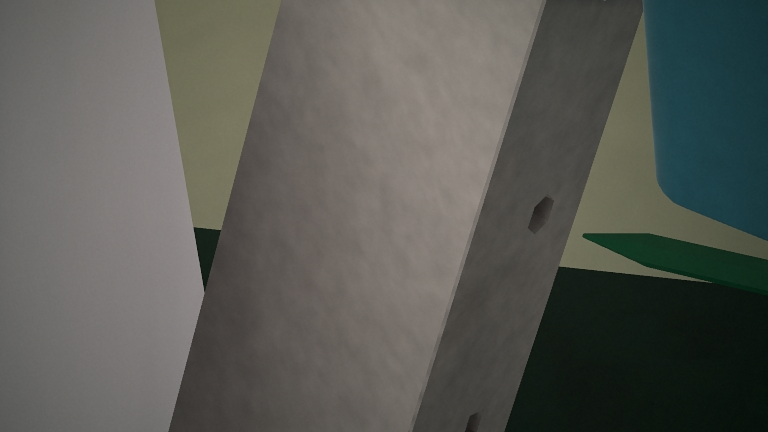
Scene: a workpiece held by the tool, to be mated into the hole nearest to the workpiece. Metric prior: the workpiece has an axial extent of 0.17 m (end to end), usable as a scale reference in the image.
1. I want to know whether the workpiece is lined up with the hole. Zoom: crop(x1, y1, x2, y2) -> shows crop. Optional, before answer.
crop(500, 110, 710, 320)
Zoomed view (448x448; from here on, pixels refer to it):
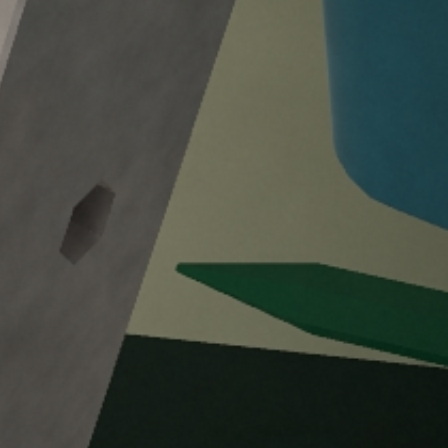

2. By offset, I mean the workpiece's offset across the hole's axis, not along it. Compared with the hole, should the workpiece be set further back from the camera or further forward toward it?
Further forward

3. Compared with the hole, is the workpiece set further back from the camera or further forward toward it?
Further back

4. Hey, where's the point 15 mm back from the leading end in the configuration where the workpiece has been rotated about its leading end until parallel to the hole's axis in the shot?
(305, 331)

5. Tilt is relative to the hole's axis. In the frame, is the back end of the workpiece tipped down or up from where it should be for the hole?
up

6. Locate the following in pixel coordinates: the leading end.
(178, 267)

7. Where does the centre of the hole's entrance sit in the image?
(87, 222)

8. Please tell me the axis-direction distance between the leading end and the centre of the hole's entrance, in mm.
9.6

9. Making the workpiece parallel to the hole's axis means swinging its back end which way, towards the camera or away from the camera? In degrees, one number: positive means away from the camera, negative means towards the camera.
16

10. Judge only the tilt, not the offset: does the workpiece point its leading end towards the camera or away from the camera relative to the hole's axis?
Away

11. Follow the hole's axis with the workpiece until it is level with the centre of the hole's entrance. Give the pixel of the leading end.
(99, 228)
